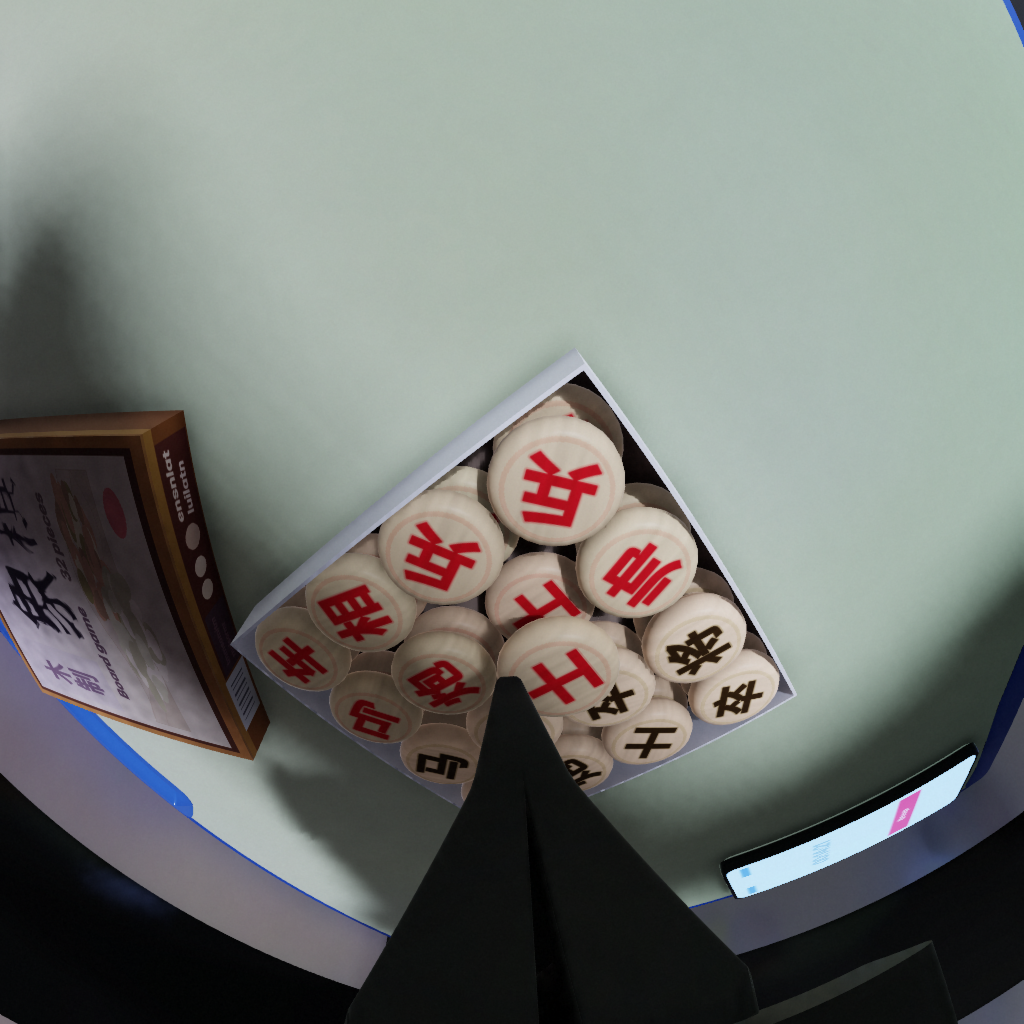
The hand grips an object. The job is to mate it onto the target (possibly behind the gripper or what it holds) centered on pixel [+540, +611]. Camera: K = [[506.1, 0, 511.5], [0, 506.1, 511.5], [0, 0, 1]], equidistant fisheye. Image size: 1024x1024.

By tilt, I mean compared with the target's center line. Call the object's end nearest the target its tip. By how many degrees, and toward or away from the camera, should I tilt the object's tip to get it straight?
3 degrees, toward the camera.

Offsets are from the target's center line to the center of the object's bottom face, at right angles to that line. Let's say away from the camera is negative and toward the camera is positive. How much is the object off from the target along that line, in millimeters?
-4.5 mm

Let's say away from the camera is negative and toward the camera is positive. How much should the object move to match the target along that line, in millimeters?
+4.5 mm

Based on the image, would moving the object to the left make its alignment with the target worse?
No

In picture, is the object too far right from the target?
Yes
